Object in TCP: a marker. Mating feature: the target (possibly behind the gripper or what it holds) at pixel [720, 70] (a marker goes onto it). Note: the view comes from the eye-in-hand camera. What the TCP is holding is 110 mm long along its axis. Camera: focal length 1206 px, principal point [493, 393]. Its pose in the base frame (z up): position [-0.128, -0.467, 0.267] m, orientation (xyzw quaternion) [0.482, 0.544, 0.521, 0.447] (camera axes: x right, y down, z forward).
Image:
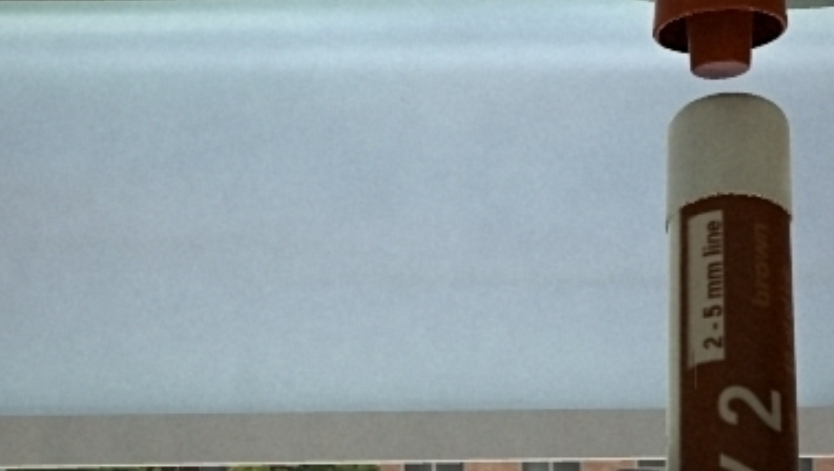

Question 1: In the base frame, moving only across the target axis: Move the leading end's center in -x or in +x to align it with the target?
-x

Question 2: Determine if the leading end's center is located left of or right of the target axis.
right

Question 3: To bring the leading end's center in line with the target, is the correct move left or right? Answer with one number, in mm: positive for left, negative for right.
+0.7

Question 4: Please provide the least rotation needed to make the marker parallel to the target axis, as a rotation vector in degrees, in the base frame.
[-6, 18, 0]

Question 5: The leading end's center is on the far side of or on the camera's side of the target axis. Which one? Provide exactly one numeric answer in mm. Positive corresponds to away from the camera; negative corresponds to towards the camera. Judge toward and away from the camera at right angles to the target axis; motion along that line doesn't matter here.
+6.8

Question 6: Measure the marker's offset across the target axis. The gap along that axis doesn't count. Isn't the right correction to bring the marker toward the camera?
Yes

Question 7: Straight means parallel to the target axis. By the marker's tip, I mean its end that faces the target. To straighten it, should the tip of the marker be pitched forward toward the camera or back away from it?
The tip should be pitched forward toward the camera.

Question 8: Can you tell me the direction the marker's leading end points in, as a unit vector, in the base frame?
[0.31, 0.11, -0.94]

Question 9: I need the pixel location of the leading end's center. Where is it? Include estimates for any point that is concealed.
[727, 126]

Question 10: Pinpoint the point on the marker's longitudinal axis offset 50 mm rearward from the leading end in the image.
[734, 448]

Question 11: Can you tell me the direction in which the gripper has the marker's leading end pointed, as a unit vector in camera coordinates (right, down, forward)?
[0.05, -0.92, 0.38]

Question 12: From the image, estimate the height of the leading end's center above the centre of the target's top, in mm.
6.2 mm

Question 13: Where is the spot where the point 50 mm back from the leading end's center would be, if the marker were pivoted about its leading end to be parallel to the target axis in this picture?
[736, 468]

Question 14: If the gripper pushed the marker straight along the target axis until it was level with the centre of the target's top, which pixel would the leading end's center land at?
[725, 85]
